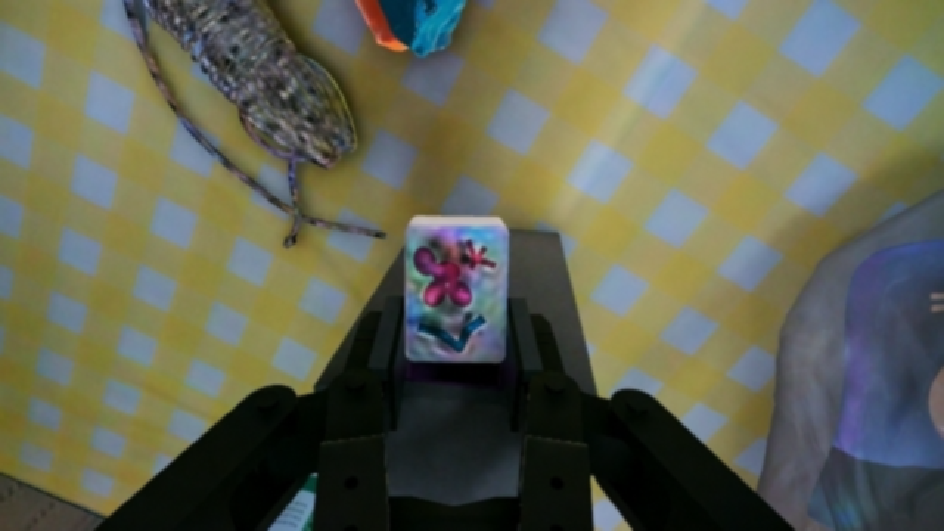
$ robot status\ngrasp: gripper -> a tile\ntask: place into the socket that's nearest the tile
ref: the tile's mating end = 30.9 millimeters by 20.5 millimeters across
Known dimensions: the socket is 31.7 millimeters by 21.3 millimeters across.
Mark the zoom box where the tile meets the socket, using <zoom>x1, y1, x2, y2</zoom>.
<zoom>290, 160, 550, 420</zoom>
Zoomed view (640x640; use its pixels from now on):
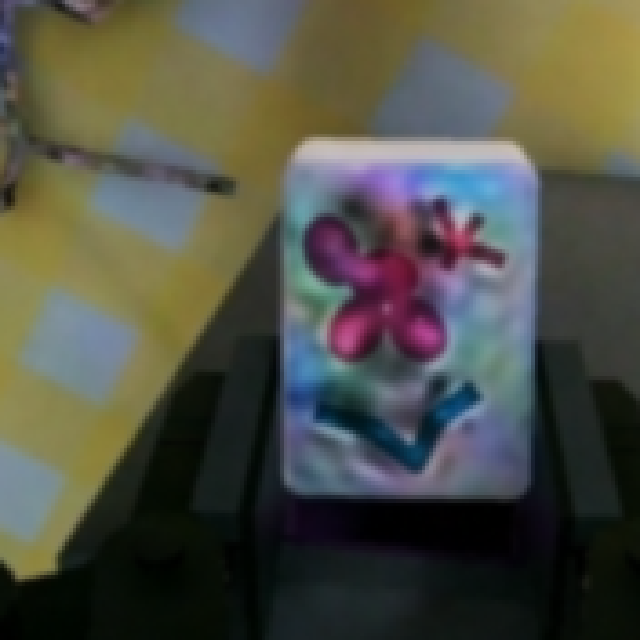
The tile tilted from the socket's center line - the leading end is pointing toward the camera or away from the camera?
Toward
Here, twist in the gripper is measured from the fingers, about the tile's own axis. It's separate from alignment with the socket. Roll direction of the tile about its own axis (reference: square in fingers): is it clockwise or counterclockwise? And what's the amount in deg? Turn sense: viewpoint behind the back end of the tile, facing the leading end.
0°
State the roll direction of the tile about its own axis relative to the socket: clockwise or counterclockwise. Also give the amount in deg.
7° counterclockwise
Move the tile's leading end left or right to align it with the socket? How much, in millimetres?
0.6 mm left
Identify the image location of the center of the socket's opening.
(400,496)
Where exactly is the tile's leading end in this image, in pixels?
(406,469)
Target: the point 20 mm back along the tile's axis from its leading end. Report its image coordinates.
(410,324)
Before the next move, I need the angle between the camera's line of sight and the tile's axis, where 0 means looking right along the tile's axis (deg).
66
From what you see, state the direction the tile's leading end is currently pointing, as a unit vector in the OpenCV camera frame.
[-0.04, 0.97, 0.24]
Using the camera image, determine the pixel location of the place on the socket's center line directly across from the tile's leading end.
(401,467)
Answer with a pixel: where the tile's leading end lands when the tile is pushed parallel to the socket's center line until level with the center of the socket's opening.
(404,497)
